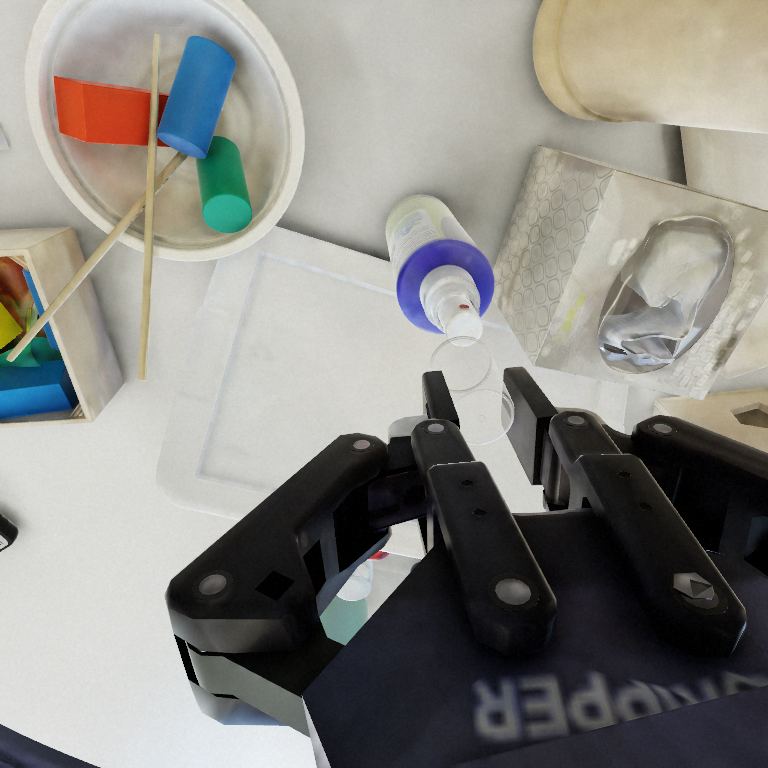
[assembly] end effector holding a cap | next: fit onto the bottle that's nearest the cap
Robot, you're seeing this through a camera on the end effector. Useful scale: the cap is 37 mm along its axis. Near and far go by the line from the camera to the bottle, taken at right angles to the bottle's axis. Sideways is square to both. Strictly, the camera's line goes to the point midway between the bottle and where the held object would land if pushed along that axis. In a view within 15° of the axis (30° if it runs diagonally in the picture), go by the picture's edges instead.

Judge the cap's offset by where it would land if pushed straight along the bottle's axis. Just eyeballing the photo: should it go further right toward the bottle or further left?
It should go further right.

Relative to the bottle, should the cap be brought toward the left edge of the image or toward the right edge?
It should be brought toward the right edge.

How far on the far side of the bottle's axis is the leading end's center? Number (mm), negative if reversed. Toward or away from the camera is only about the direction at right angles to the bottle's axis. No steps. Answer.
-4

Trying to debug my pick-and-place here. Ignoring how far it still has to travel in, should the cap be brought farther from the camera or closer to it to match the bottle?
Farther

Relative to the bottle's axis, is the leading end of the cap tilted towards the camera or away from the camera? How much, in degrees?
away, 1 deg
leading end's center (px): (460, 364)
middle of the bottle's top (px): (464, 330)
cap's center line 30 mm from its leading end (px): (476, 406)
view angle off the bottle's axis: 26 deg
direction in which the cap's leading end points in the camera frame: [-0.04, -0.47, 0.88]
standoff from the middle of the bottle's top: 33 mm
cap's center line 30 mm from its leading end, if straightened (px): (476, 407)
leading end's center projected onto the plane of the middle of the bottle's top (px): (447, 329)
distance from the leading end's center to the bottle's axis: 7 mm
